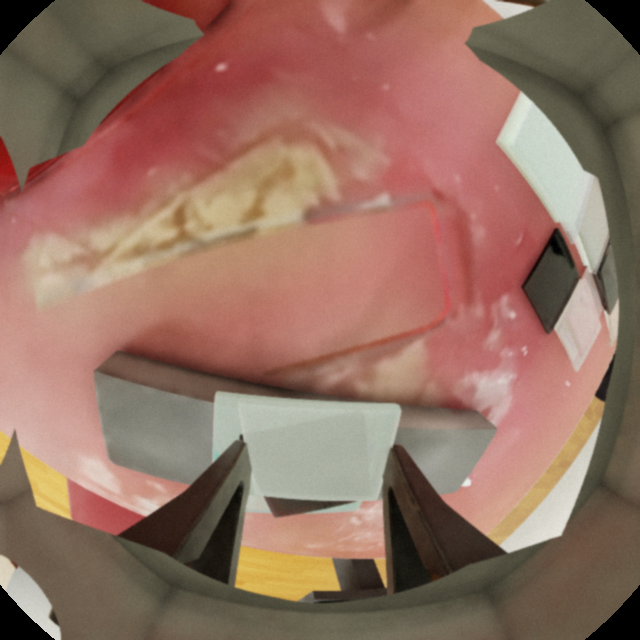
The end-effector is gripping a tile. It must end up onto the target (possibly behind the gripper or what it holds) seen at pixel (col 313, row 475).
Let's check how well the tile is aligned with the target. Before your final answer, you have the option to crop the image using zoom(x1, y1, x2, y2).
zoom(170, 240, 490, 560)
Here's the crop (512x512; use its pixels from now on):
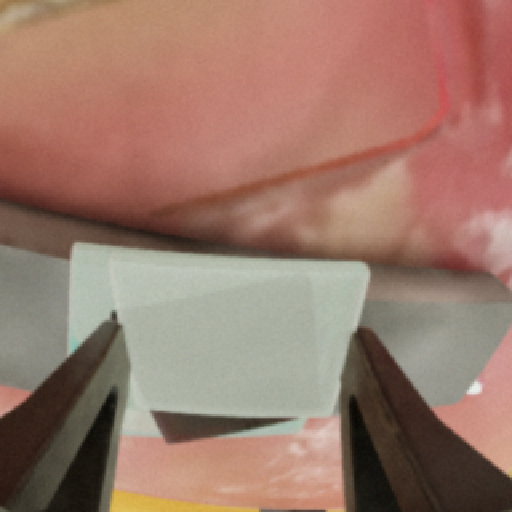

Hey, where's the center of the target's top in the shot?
(230, 377)

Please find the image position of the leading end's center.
(236, 347)

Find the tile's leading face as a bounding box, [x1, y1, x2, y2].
[111, 251, 368, 408]

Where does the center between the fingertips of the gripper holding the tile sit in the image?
(236, 342)

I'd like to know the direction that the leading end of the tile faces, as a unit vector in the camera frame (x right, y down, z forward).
[0.03, -0.36, 0.93]

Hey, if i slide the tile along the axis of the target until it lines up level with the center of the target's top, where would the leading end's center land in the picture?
(230, 325)

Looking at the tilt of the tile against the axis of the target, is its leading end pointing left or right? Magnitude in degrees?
right, 13.1°

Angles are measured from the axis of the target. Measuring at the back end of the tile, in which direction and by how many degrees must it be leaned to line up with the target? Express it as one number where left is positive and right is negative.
-13.1°

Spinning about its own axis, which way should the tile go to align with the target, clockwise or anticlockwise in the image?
It should go anticlockwise.

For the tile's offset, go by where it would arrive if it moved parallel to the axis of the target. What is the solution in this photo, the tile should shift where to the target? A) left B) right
A

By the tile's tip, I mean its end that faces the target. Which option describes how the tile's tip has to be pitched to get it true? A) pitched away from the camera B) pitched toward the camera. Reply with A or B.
A

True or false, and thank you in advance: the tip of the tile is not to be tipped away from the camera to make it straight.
False

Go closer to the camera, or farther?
Farther.

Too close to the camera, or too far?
Too close.
